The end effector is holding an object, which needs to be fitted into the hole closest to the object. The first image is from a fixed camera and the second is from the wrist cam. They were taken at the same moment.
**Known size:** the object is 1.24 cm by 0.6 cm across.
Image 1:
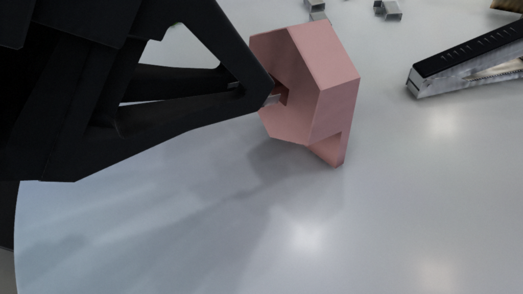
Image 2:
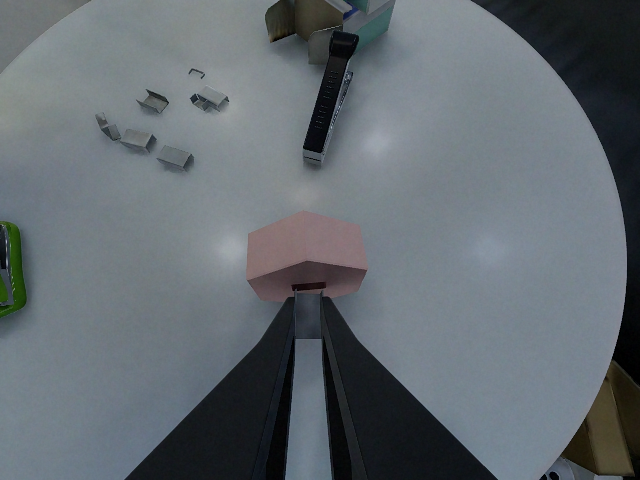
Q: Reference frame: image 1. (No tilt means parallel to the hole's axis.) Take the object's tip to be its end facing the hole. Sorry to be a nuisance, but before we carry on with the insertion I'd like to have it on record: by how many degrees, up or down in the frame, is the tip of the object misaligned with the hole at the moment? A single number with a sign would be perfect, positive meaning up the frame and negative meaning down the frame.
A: -3°

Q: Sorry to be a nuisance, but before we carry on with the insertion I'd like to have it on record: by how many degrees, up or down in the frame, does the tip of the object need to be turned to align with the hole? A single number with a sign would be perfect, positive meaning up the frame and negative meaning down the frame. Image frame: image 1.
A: +3°

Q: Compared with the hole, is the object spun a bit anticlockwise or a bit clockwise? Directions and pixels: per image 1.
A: clockwise
